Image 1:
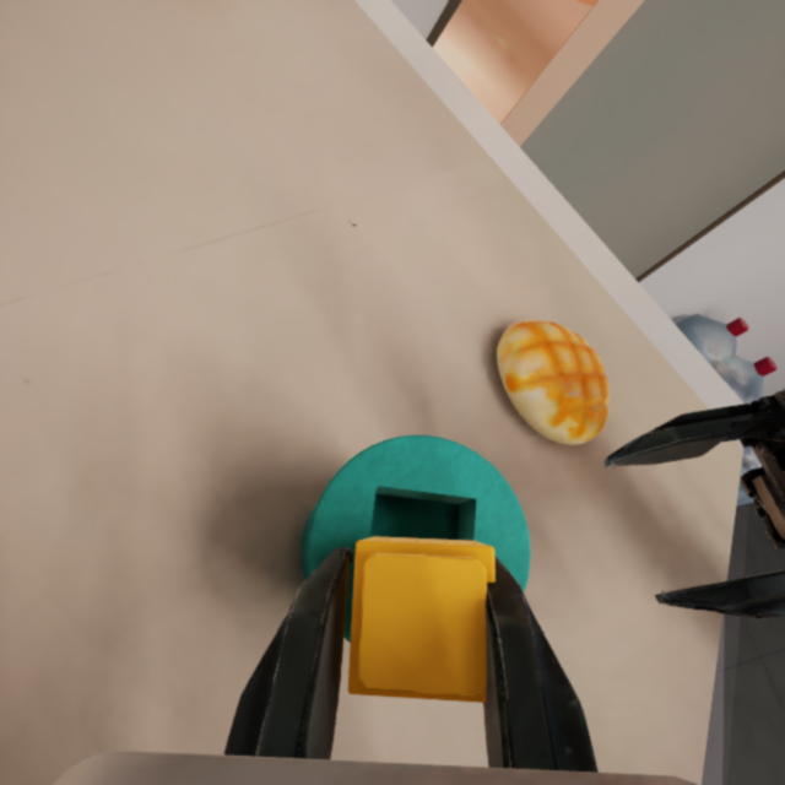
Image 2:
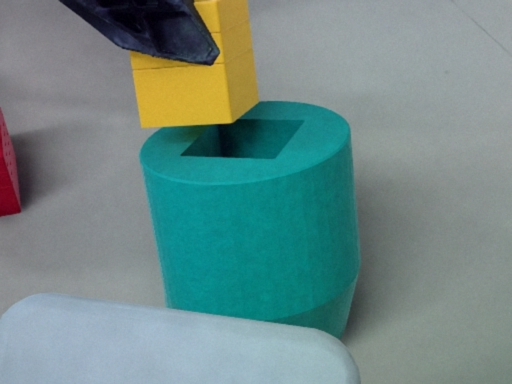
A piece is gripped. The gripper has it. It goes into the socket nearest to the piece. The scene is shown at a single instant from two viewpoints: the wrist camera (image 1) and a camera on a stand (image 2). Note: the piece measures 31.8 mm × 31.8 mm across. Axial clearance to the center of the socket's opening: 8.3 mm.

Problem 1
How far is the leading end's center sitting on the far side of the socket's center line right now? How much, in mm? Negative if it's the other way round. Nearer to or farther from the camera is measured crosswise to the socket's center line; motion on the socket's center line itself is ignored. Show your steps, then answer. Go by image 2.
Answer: Leading end at [202, 114], socket at [244, 137]
Gap along the axis ≈ 8.3 mm
Pushed straight in, it lands at [205, 137]
Its miss has a component of 5.8 px away from the camera
Scale that way ≈ 1.07 px/mm
Offset = 5.8 / 1.07 = 5.4 mm
Final answer: 5.4
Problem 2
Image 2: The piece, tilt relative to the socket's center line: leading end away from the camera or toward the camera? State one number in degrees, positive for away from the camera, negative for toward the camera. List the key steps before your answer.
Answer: If it were straight, the piece would be seen about 70° from end-on
It's seen about 79° from end-on
Its tail end leans 79 - 70 = 9° away from the camera, so its leading end points toward the camera
Final answer: -9
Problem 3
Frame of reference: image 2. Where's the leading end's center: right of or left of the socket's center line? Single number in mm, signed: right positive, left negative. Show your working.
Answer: Leading end at [202, 114], socket at [244, 137]
Gap along the axis ≈ 8.3 mm
Pushed straight in, it lands at [205, 137]
Its miss has a component of 38.1 px left
Scale that way ≈ 2.94 px/mm
Offset = 38.1 / 2.94 = 13.0 mm
Final answer: -13.0
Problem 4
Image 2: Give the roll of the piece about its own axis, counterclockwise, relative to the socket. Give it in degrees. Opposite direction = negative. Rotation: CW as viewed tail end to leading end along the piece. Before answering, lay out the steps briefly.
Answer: Across its leading end, its midline runs from [158, 117] to [246, 111]
Matched to the socket, that would run from [160, 116] to [245, 112]
So it's rolled about 5° counterclockwise
Final answer: 5
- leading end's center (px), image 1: [422, 594]
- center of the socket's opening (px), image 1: [421, 544]
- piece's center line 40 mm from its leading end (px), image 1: [423, 620]
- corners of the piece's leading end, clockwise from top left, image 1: [371, 536], [476, 540], [477, 657], [366, 650]
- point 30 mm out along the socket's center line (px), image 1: [438, 545]
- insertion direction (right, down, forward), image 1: [-0.09, 0.29, 0.95]
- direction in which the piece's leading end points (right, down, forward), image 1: [0.06, 0.25, 0.97]
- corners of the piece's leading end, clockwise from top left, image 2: [140, 128], [175, 106], [259, 101], [232, 123]
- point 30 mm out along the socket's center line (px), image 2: [232, 51]
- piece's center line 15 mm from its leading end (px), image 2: [195, 70]
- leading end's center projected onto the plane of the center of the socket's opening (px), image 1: [418, 592]
